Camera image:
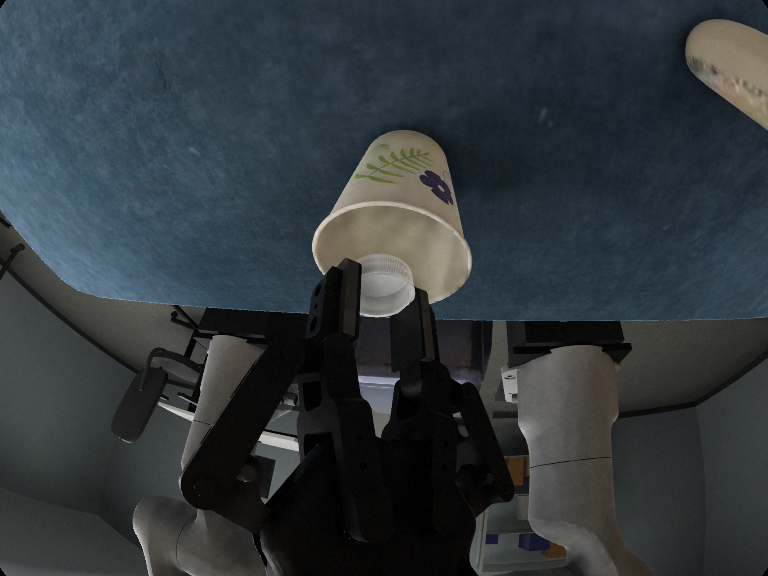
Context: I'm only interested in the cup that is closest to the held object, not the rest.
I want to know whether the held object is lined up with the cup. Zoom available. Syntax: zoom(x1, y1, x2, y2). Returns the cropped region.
zoom(180, 70, 520, 410)
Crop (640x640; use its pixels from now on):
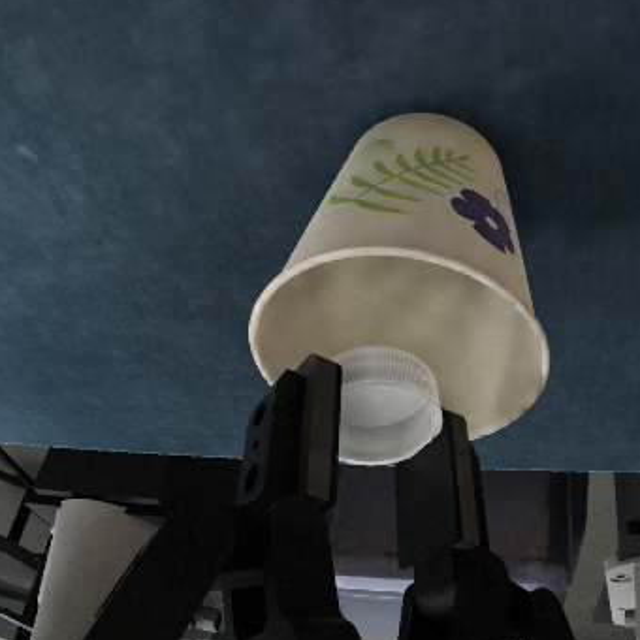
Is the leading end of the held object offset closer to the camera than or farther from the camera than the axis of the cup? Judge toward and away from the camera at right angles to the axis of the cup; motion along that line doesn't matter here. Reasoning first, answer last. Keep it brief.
Leading end at (372, 385), cup at (396, 365)
Gap along the axis ≈ 3.0 mm
Pushed straight in, it lands at (374, 376)
Its miss has a component of 14.7 px farther from the camera
Scale that way ≈ 2.5 px/mm
Offset = 14.7 / 2.5 = 5.9 mm
So: farther
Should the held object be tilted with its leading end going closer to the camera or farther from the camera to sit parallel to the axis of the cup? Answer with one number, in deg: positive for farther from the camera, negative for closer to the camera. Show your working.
If it were straight, the held object would be seen about 53° from end-on
It's seen about 48° from end-on
Its back end leans 53 - 48 = 5° closer to the camera, so its leading end points farther from the camera
So: -5
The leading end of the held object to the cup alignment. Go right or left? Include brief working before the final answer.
Leading end at (372, 385), cup at (396, 365)
Gap along the axis ≈ 3.0 mm
Pushed straight in, it lands at (374, 376)
Its miss has a component of 19.9 px left
Scale that way ≈ 3.98 px/mm
Offset = 19.9 / 3.98 = 5.0 mm
So: right
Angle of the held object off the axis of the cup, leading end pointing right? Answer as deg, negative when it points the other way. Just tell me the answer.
-10
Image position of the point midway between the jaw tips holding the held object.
(370, 425)
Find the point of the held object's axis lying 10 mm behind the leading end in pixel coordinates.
(374, 416)
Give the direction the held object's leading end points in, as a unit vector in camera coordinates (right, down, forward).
[-0.06, -0.77, 0.64]
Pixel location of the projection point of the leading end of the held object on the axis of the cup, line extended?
(395, 374)
